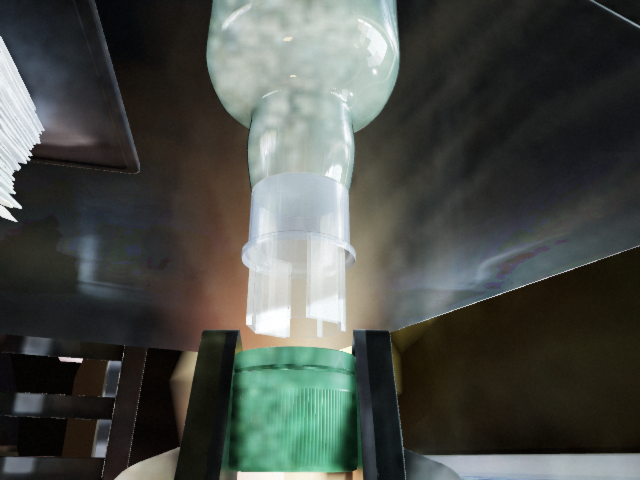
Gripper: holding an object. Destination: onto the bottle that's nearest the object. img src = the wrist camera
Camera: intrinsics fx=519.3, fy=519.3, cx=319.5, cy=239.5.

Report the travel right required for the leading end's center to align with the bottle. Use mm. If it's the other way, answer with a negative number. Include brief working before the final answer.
Leading end at [295, 358], bottle at [297, 327]
Gap along the axis ≈ 5.7 mm
Pushed straight on, it lands at [295, 330]
Its miss has a component of 1.3 px left
Scale that way ≈ 4.87 px/mm
Offset = 1.3 / 4.87 = 0.3 mm
Final answer: 0.3

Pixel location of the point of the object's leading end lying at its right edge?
[356, 359]

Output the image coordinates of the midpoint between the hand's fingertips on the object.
[295, 352]

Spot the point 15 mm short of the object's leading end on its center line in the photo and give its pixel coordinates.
[293, 437]

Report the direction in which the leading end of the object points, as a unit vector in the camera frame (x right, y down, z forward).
[0.00, -0.92, 0.39]

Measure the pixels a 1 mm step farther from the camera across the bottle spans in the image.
1.1

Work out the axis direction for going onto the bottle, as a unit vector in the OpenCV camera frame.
[0.01, -0.92, 0.39]

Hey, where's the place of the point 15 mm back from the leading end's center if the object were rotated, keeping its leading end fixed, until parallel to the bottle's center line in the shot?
[293, 437]
